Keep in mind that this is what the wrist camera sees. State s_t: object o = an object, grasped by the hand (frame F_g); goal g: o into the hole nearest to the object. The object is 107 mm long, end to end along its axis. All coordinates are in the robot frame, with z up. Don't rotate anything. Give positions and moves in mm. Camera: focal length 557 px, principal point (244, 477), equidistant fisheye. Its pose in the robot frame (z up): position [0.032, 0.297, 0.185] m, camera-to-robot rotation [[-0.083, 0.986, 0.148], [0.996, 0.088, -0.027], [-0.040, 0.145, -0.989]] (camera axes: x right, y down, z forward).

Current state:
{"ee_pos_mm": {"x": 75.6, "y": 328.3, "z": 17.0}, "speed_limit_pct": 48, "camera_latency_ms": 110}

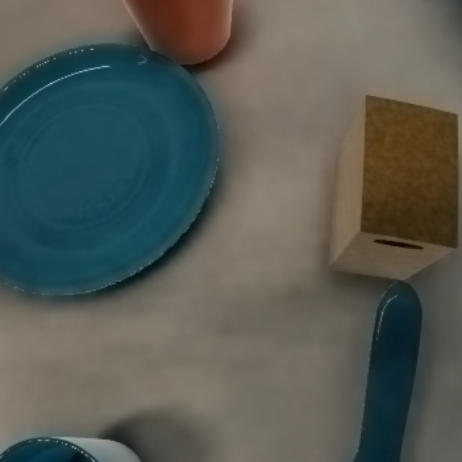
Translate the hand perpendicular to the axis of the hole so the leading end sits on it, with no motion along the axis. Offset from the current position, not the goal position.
{"x": 0.0, "y": -1.7, "z": 0.3}
